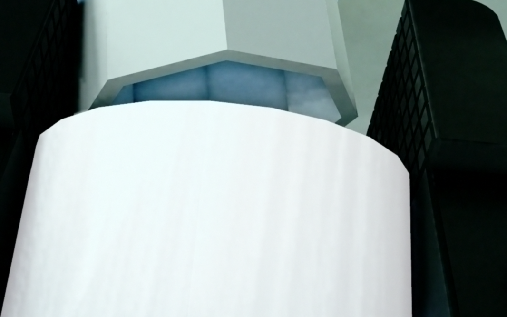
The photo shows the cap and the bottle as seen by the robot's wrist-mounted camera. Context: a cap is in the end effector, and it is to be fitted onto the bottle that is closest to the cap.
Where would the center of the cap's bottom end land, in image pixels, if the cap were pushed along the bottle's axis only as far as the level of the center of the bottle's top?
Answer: x=217, y=116
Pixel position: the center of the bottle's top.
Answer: x=220, y=124
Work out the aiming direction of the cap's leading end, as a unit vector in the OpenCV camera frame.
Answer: [0.06, -0.92, 0.39]
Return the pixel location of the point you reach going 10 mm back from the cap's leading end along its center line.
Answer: x=211, y=303
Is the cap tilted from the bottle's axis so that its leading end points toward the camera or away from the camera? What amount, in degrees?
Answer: 1.9 deg toward
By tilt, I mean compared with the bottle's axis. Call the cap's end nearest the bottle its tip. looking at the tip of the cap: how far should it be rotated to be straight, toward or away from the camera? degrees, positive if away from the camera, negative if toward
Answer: +1.9°
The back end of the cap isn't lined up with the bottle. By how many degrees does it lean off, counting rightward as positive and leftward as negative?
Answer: -9.9°
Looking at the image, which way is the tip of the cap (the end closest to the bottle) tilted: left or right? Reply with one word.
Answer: right
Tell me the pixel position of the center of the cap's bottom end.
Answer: x=223, y=179
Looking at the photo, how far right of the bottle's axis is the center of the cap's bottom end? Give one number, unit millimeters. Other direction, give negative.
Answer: -0.2
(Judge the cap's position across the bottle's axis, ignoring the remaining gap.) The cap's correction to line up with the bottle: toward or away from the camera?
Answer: Away
